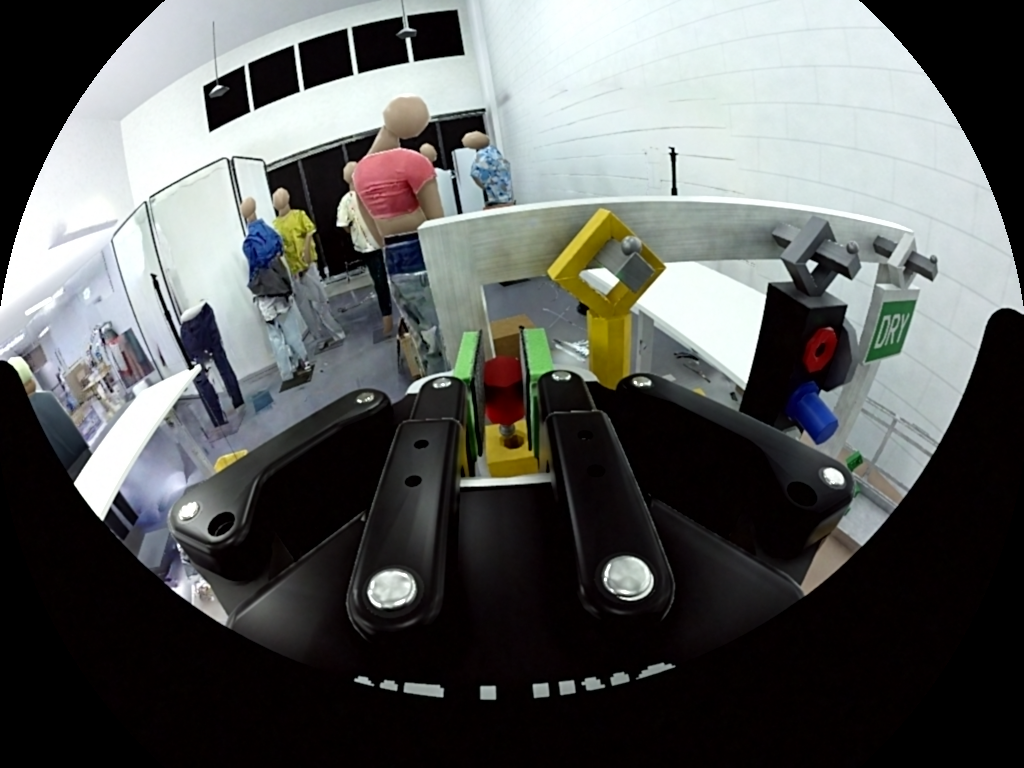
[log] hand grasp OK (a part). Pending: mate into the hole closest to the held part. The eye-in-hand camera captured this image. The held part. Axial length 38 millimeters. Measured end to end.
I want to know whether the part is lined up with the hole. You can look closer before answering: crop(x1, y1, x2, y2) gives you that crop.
crop(460, 360, 560, 460)
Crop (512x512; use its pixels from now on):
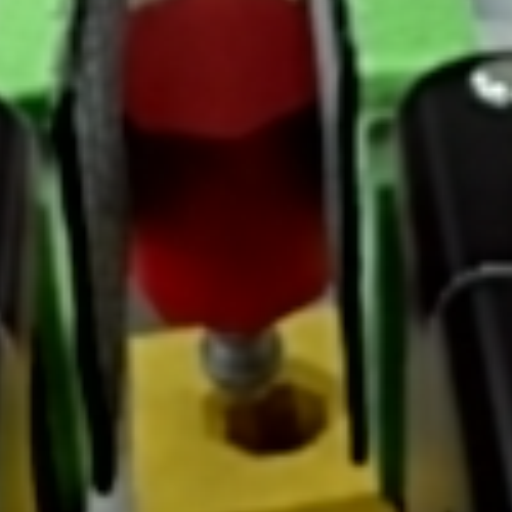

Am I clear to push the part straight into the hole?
Not yet. Swing the part's top 4° left and 11° farther from the camera, pivoting on its bottom. Shift the part 2.0 mm right. Then slide it straight in.
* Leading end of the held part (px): (245,387)
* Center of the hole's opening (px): (272,406)
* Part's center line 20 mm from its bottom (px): (230,228)
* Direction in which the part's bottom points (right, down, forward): [0.05, 0.71, 0.71]
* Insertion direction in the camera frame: [0.13, 0.82, 0.56]
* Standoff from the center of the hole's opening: 2.8 mm
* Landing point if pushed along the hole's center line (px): (249,411)
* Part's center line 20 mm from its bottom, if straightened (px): (208,197)
